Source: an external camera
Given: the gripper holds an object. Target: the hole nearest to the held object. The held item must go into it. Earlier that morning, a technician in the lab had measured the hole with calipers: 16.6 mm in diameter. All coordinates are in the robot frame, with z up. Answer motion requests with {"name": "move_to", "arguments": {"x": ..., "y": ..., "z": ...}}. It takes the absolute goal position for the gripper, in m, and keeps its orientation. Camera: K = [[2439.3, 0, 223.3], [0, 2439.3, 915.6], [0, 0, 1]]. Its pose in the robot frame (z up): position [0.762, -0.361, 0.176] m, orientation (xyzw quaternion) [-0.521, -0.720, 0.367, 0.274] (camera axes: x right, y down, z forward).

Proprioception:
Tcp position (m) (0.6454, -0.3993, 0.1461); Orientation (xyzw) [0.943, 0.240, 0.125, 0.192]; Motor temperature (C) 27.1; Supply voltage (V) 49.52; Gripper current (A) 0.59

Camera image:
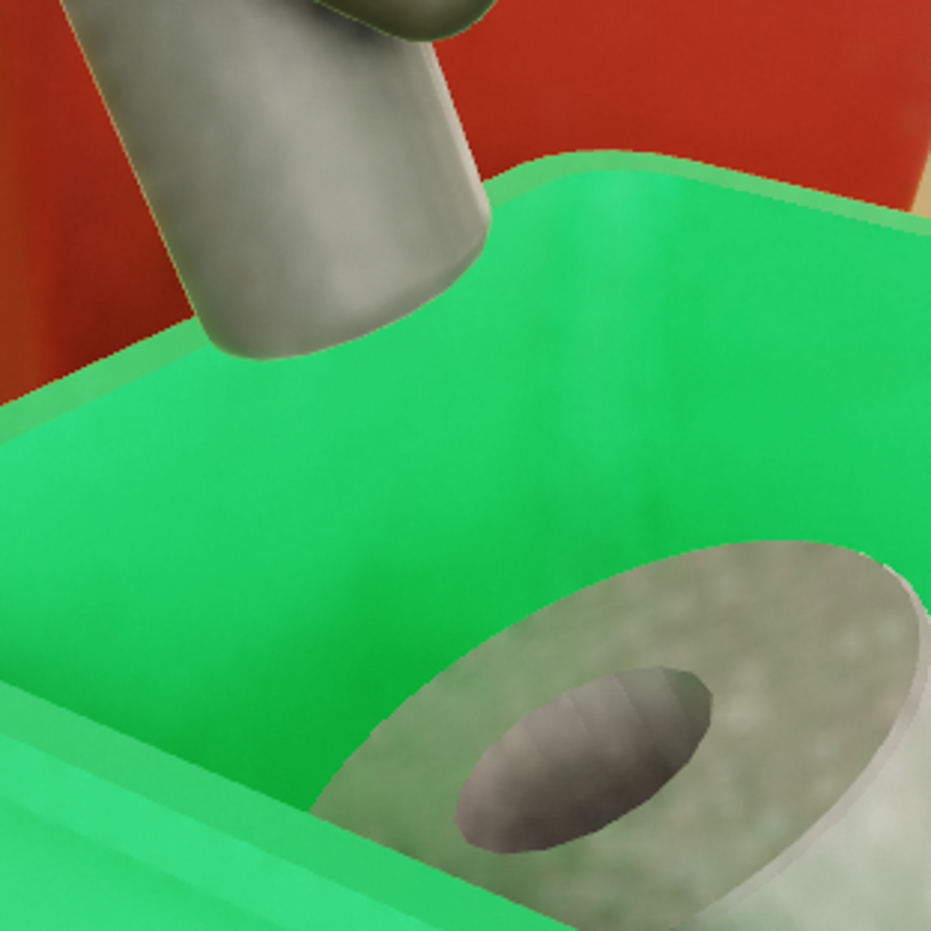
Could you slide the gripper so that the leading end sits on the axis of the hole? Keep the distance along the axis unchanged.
{"name": "move_to", "arguments": {"x": 0.6431, "y": -0.4022, "z": 0.1447}}
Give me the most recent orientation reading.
[0.943, 0.240, 0.125, 0.192]
